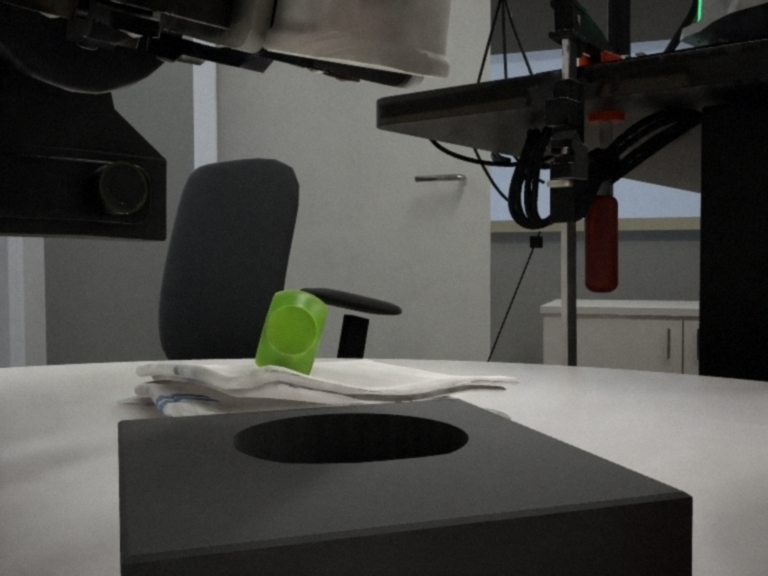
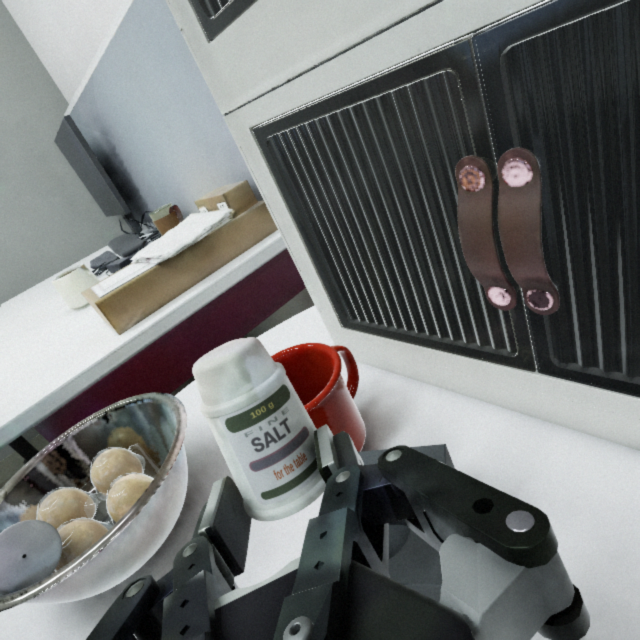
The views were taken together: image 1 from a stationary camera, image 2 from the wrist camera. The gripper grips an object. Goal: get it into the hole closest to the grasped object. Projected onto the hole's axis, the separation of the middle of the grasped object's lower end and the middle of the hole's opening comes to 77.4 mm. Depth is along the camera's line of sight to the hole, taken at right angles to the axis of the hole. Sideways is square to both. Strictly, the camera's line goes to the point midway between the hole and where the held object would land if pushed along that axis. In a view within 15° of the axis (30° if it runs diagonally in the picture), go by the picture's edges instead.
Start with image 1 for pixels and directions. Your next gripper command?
Swing the object's top 9.4 degrees left and 13.0 degrees away from the camera, pivoting on its leading end. Shift the object 27.7 mm towards the camera. Then slide it straight in.
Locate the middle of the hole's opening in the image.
[350, 436]
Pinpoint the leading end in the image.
[348, 65]
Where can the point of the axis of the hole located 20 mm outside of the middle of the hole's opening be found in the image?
[350, 332]
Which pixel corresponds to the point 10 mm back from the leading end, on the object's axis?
[355, 18]
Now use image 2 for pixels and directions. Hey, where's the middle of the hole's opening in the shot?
[372, 523]
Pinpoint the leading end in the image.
[291, 483]
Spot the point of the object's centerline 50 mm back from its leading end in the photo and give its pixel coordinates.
[241, 387]
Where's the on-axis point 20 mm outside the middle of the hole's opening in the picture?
[360, 503]
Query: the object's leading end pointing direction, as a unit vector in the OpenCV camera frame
[0.41, 0.89, 0.21]
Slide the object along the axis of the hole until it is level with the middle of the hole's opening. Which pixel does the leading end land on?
[353, 572]
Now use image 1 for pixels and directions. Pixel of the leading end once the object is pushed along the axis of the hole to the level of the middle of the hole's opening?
[350, 408]
